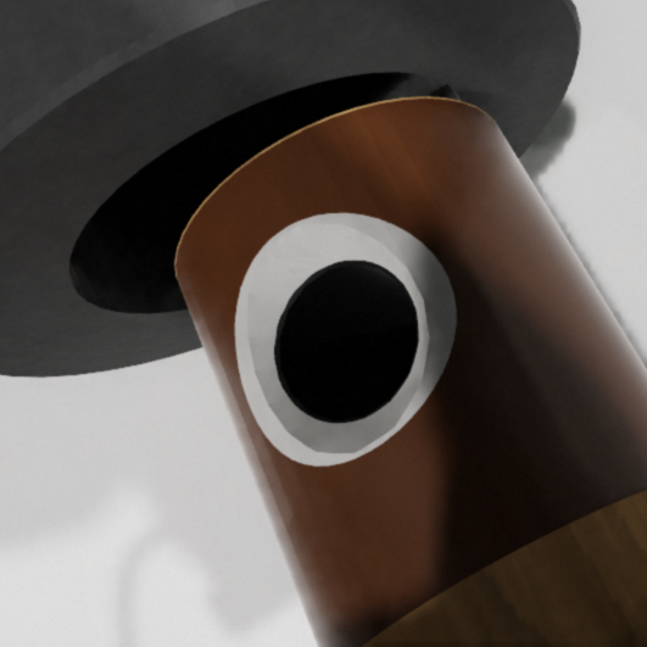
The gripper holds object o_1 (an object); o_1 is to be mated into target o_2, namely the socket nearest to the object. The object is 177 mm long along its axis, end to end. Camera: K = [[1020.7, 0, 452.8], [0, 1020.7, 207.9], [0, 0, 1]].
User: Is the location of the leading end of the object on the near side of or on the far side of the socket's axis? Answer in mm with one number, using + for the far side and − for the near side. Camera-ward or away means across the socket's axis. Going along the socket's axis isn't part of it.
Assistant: 2.1
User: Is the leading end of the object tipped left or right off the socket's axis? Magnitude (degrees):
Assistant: Right, 1 degree
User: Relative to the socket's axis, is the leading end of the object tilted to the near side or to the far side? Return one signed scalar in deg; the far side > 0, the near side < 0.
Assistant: 8
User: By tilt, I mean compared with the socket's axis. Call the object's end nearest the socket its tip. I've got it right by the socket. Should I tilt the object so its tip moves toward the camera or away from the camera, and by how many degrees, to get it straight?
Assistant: Tip toward the camera, 8°
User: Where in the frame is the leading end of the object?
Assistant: (348, 218)
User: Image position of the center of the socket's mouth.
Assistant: (280, 204)
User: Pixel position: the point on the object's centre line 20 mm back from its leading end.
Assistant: (449, 422)
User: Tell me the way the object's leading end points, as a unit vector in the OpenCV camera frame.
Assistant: [-0.43, -0.78, 0.45]
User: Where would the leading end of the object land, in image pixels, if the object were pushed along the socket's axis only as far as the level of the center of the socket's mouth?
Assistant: (333, 189)
